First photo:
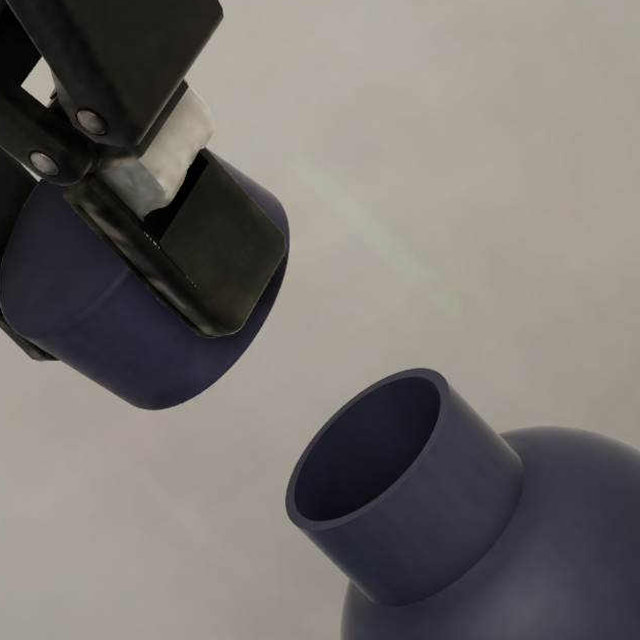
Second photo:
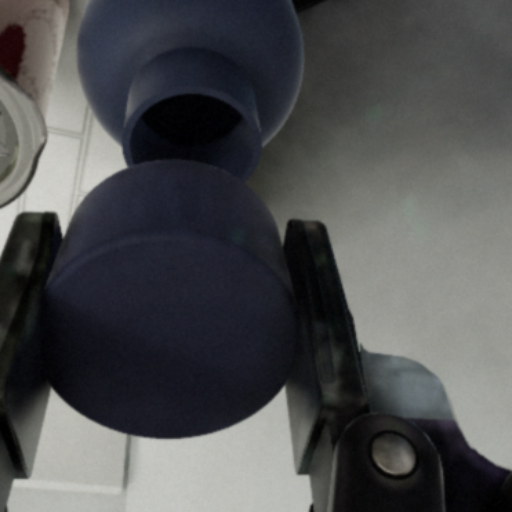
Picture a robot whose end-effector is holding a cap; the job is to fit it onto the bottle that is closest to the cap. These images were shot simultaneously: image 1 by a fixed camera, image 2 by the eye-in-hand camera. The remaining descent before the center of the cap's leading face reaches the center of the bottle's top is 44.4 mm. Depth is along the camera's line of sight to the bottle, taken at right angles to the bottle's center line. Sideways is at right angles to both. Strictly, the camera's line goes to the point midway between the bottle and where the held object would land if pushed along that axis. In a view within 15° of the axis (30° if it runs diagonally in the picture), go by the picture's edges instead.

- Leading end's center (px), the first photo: x=203, y=299
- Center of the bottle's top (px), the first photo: x=366, y=448
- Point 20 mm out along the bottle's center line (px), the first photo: x=294, y=373
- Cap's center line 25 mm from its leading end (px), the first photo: x=93, y=227
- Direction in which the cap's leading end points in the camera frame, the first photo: [0.70, 0.48, 0.53]
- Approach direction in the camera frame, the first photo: [0.62, 0.66, 0.42]
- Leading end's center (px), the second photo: x=174, y=256
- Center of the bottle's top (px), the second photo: x=192, y=149
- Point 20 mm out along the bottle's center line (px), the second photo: x=193, y=197
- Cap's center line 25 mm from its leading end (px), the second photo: x=169, y=339
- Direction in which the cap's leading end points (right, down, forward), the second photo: [-0.06, -0.49, 0.87]
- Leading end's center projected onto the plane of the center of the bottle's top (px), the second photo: x=177, y=132
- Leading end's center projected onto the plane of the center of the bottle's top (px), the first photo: x=368, y=468
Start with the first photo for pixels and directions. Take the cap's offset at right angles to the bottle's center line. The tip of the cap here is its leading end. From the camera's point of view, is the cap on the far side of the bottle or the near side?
The near side
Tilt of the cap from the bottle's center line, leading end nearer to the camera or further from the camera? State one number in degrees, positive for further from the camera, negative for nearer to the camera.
7.6
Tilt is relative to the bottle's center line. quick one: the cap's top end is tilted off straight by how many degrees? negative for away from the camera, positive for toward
+7.6°
